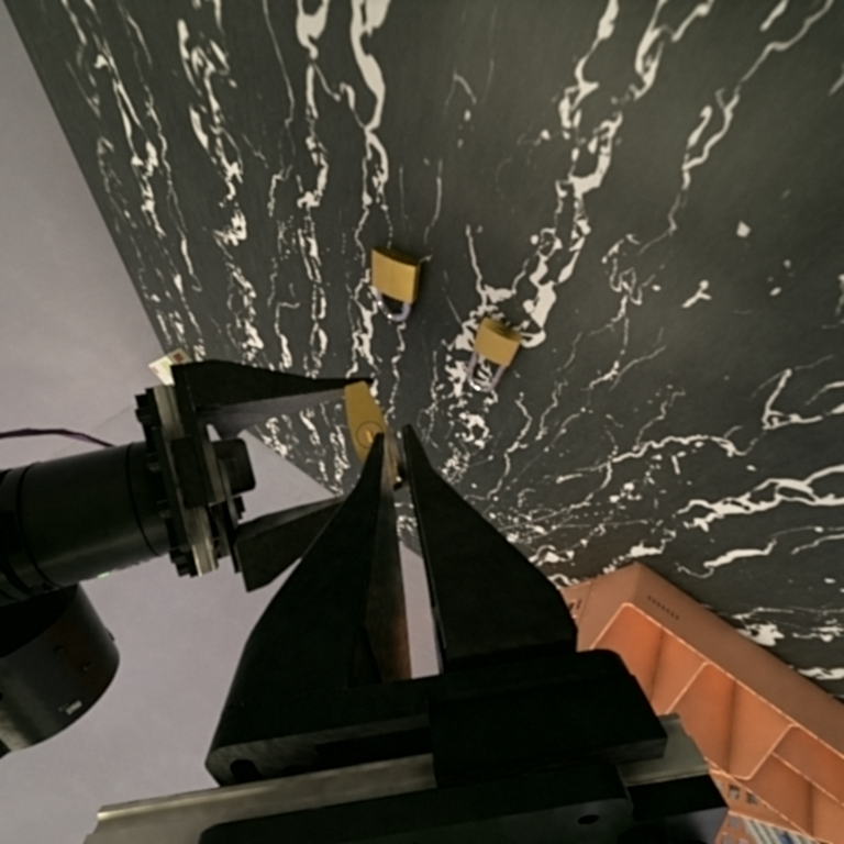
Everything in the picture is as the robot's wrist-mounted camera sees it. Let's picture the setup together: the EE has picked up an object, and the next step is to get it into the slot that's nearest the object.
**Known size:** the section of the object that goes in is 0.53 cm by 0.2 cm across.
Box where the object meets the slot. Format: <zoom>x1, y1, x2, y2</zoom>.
<zoom>330, 390, 470, 530</zoom>
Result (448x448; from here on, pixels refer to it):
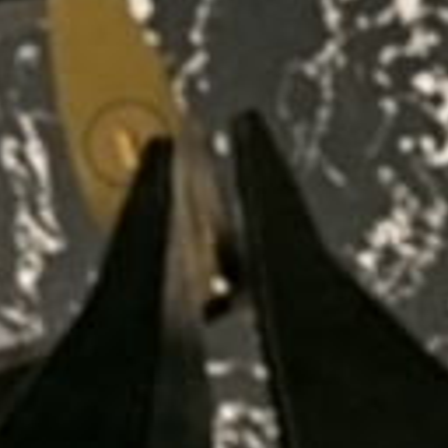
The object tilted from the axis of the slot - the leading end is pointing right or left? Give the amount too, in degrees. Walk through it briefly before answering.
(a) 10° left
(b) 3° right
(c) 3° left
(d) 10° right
Leading end at (235,238)
30 mm back along its center line: (220,221)
If it were straight, that would be at (235,245)
The difference has a component of 15.7 px left
At about 10.08 px/mm, that's 15.7 / 10.08 = 1.6 mm
Its back end leans asin(1.6 / 30) = 3° that way, so its leading end points right
Answer: b
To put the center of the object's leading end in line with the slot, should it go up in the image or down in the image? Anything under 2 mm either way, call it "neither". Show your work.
Leading end at (235,238), slot at (128,143)
Gap along the axis ≈ 17.8 mm
Pushed straight in, it lands at (235,235)
Its miss has a component of 91.5 px down in the image
Scale that way ≈ 7.38 px/mm
Offset = 91.5 / 7.38 = 12.4 mm
Answer: Up
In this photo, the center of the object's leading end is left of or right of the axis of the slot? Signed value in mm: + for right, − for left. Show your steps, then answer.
Leading end at (235,238), slot at (128,143)
Gap along the axis ≈ 17.8 mm
Pushed straight in, it lands at (235,235)
Its miss has a component of 108.0 px right
Scale that way ≈ 7.33 px/mm
Offset = 108.0 / 7.33 = 14.7 mm
Answer: 14.7
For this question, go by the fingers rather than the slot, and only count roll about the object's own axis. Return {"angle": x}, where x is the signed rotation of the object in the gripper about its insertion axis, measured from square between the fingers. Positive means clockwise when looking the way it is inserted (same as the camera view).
{"angle": -12}
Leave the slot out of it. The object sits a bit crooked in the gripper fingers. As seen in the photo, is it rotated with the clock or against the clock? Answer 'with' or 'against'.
against
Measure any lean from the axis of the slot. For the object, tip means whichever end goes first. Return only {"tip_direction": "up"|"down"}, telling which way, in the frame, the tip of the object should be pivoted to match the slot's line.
{"tip_direction": "up"}
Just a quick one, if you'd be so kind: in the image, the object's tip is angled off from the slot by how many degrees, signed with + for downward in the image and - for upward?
+4°
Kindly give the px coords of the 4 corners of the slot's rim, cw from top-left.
(113,124), (130,119), (143,163), (127,168)
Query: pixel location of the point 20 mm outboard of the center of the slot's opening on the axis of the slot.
(114,135)
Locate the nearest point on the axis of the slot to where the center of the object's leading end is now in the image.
(116,136)
